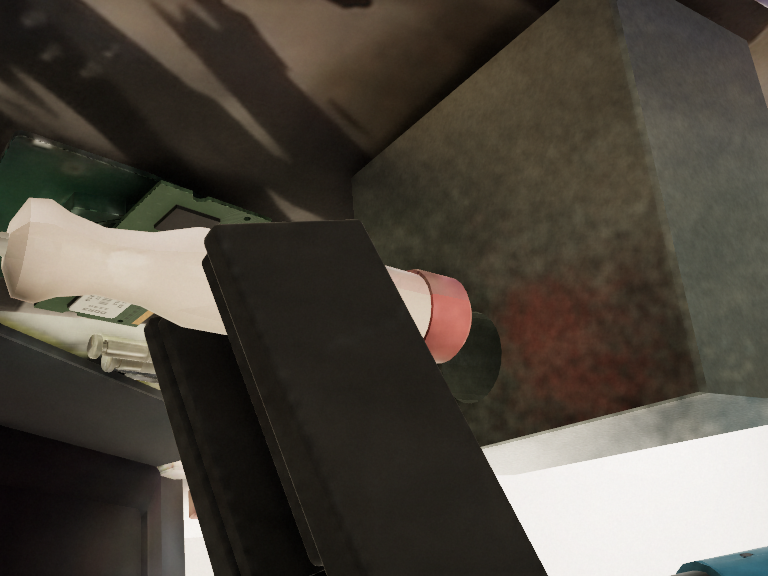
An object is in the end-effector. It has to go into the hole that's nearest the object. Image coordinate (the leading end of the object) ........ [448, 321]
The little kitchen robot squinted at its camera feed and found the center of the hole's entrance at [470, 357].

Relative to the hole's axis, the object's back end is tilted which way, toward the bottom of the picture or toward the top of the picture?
Up

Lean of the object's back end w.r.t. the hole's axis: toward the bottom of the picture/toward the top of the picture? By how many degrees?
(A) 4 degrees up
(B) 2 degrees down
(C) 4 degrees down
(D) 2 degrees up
D

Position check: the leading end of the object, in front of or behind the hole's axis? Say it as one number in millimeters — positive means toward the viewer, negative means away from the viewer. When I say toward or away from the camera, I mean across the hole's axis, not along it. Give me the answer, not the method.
7.1

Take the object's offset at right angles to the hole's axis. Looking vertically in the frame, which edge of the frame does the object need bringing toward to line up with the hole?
The bottom edge

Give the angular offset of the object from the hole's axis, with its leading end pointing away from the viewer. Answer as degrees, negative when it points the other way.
-1

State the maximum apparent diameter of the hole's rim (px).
92 px

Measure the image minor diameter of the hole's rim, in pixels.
60 px

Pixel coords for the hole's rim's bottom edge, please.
[464, 403]

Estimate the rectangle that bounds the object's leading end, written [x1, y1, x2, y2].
[422, 278, 477, 364]

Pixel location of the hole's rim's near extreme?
[501, 361]

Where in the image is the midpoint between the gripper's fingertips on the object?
[251, 279]

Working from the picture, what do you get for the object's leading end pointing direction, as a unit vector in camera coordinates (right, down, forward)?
[0.83, 0.16, 0.53]

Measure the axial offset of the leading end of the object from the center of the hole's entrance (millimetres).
11.6 mm

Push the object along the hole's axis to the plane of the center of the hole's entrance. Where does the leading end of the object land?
[499, 328]

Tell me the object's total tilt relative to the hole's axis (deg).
2 degrees
